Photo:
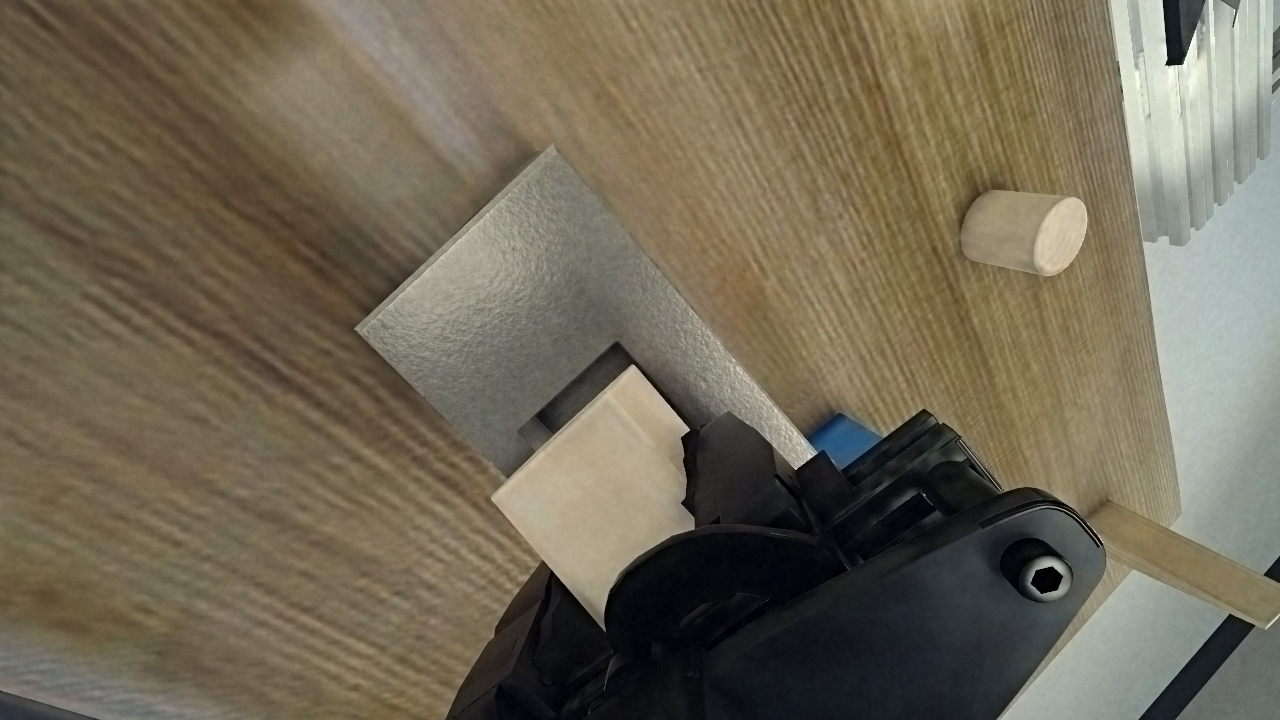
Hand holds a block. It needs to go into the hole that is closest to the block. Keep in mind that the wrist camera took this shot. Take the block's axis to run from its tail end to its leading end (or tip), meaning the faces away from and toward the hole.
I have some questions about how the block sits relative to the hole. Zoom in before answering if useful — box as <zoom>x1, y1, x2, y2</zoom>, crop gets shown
<zoom>430, 170, 900, 640</zoom>
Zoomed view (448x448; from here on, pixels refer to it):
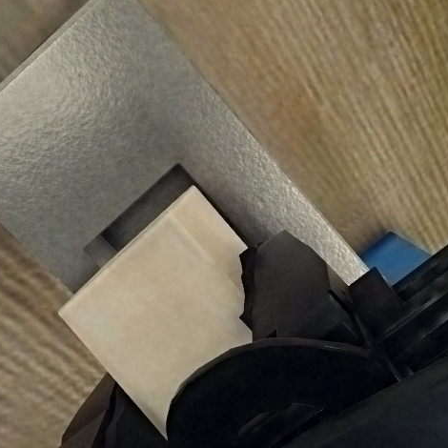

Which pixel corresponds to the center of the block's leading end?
(233, 325)

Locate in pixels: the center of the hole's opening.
(216, 298)

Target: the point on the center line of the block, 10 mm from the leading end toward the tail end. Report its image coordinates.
(228, 343)

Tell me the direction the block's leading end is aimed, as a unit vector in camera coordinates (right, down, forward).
[0.15, -0.13, 0.98]

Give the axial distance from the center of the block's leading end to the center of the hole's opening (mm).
7.2

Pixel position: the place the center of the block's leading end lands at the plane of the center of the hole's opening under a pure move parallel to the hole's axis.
(230, 311)

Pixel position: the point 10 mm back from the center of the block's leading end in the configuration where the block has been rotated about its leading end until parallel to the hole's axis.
(237, 348)

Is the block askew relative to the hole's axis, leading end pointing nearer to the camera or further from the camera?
further

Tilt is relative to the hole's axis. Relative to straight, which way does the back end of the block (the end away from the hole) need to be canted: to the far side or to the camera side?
Far side

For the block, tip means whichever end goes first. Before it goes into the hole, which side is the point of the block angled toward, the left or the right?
It's angled toward the right.

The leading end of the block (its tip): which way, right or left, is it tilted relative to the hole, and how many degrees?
Right, 10°

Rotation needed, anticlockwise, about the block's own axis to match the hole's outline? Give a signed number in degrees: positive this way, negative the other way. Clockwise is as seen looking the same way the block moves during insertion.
-1

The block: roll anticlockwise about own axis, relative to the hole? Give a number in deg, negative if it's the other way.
1

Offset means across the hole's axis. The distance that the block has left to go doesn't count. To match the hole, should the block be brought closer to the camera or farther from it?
Closer

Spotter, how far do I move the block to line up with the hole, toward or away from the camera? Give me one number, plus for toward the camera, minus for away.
+4.1 mm

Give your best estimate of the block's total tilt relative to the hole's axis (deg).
13
